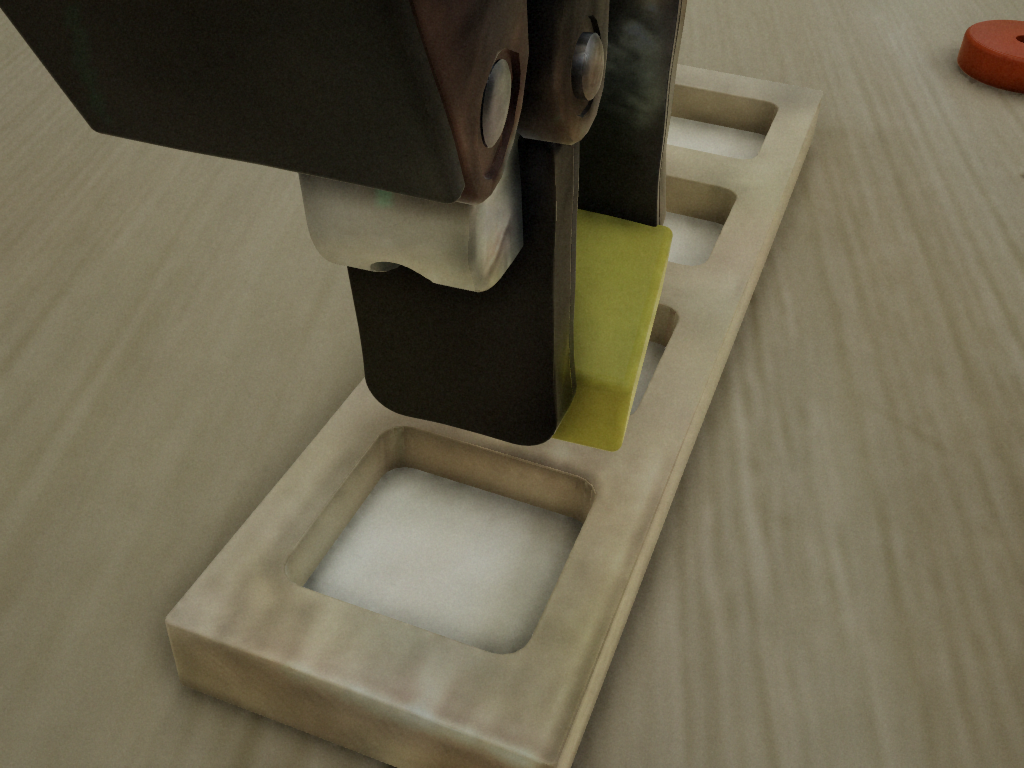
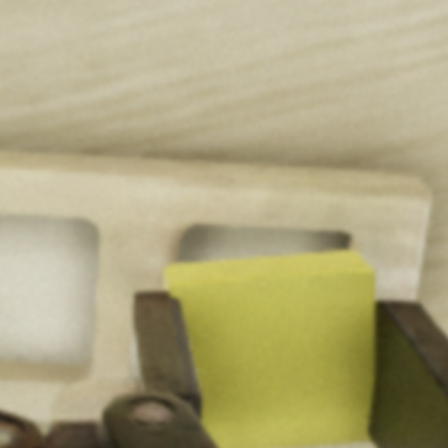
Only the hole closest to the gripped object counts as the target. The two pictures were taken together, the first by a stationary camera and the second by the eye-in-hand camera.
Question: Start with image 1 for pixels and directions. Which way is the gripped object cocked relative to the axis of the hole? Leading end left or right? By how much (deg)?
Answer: 1.3° left
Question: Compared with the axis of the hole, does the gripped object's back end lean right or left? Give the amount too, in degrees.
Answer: 1.3° right
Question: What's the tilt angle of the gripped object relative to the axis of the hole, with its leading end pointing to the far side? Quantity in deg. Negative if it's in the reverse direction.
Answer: +4.5
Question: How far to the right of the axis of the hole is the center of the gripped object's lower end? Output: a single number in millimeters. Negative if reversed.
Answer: +10
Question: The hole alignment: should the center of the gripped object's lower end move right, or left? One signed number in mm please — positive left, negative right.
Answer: +10
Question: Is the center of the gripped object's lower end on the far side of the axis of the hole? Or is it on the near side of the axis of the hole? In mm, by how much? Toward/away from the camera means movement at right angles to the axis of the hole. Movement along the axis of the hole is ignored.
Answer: 1 mm to the far side
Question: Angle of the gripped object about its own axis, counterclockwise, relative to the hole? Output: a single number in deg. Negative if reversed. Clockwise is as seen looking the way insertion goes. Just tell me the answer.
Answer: +7.0
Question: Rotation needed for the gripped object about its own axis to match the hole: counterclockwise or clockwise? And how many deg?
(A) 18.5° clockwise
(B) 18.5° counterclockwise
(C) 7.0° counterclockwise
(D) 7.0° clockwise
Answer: D
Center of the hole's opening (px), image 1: [447, 526]
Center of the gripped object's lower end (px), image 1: [526, 342]
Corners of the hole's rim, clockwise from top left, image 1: [390, 419], [604, 483], [519, 662], [272, 575]
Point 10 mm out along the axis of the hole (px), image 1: [447, 476]
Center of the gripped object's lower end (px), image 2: [262, 339]
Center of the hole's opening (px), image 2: [262, 313]
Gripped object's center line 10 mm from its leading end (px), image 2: [275, 363]
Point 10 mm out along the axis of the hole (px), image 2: [268, 334]
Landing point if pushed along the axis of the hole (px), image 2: [242, 270]
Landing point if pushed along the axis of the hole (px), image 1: [516, 522]
